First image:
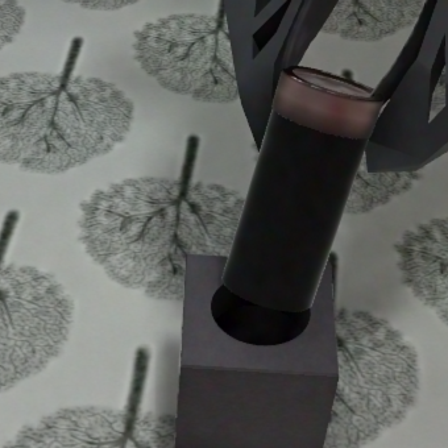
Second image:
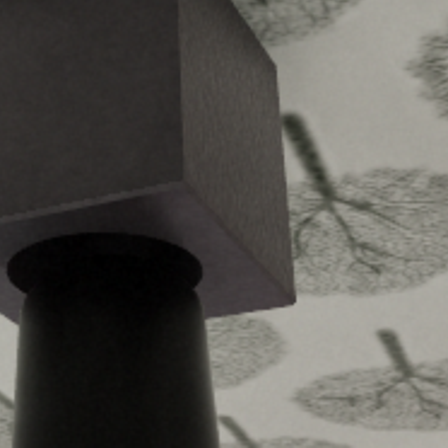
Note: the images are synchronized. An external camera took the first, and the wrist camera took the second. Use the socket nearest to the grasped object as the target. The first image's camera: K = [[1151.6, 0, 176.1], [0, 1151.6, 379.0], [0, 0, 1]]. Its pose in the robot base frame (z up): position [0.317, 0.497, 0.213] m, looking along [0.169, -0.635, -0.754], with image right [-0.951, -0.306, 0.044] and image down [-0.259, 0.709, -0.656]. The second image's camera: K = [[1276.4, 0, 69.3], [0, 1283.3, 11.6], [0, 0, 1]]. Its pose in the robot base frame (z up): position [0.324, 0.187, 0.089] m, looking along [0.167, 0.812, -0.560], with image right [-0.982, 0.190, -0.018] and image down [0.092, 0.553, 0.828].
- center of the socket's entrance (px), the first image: [260, 308]
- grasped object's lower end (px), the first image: [267, 290]
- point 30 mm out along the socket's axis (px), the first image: [275, 203]
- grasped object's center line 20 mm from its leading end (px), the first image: [294, 204]
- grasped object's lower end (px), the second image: [111, 325]
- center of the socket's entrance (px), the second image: [104, 273]
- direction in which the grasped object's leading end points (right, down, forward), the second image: [0.01, -0.51, 0.86]
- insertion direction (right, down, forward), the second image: [0.02, -0.83, 0.56]
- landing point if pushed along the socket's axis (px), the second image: [111, 273]
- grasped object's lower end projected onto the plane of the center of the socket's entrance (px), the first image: [264, 309]
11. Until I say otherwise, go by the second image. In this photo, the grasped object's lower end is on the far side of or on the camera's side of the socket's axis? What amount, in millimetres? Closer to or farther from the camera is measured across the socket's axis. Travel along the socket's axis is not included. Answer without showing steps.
0.2 mm to the camera's side
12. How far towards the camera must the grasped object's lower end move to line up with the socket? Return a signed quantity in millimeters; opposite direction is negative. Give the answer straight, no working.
-0.2
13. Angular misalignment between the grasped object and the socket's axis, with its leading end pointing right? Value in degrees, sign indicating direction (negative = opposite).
-1
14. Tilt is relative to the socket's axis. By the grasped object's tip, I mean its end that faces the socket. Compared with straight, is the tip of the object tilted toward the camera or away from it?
The tip is tilted 25° away from the camera.
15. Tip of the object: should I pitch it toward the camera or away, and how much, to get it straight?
Toward, 25°
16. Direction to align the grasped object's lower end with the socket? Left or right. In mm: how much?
0.8 mm left
